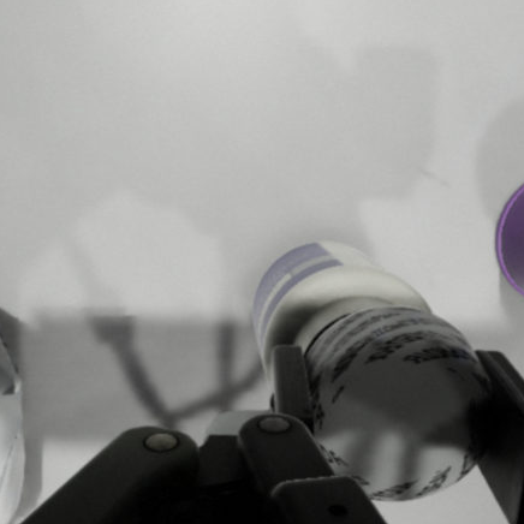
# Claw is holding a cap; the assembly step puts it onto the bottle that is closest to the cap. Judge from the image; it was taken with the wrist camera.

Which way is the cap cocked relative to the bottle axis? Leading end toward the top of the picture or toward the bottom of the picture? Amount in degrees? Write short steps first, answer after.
Leading end at (386, 383)
10 mm back along its center line: (394, 407)
If it were straight, that would be at (397, 397)
The difference has a component of 10.2 px toward the bottom of the picture
At about 4.59 px/mm, that's 10.2 / 4.59 = 2.2 mm
Its rear end leans asin(2.2 / 10) = 13° that way, so its leading end points toward the top of the picture
Answer: up, 13°

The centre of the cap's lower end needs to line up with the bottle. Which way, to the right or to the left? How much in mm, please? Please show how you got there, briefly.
Leading end at (386, 383), bottle at (370, 380)
Gap along the axis ≈ 6.5 mm
Pushed straight on, it lands at (380, 375)
Its miss has a component of 9.6 px to the right
Scale that way ≈ 4.32 px/mm
Offset = 9.6 / 4.32 = 2.2 mm
Answer: left, 2.2 mm

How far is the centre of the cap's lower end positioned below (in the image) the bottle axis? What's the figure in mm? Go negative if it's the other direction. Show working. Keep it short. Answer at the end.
Leading end at (386, 383), bottle at (370, 380)
Gap along the axis ≈ 6.5 mm
Pushed straight on, it lands at (380, 375)
Its miss has a component of 5.5 px toward the top of the picture
Scale that way ≈ 4.19 px/mm
Offset = 5.5 / 4.19 = 1.3 mm
Answer: -1.3

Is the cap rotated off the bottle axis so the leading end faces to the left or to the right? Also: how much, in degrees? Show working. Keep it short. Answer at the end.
Leading end at (386, 383)
10 mm back along its center line: (394, 407)
If it were straight, that would be at (397, 397)
The difference has a component of 2.7 px to the left
At about 4.75 px/mm, that's 2.7 / 4.75 = 0.6 mm
Its rear end leans asin(0.6 / 10) = 3° that way, so its leading end points to the right
Answer: right, 3°

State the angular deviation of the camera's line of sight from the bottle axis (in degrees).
21°

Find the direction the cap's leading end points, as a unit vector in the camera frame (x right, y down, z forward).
[0.01, -0.40, 0.92]

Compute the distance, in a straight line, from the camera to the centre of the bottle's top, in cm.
17.6 cm

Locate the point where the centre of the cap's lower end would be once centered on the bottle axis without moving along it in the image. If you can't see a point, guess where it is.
(376, 389)

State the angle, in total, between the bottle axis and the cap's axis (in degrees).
13°
